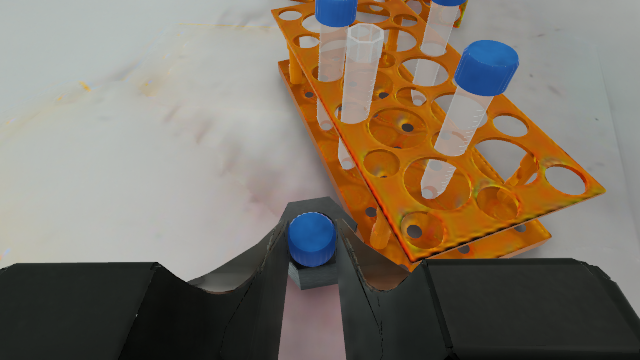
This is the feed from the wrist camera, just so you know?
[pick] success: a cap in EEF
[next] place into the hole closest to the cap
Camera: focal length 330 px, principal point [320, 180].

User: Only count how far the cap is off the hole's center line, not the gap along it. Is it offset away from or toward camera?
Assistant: Toward

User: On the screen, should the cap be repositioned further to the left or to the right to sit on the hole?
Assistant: It should be repositioned further to the right.
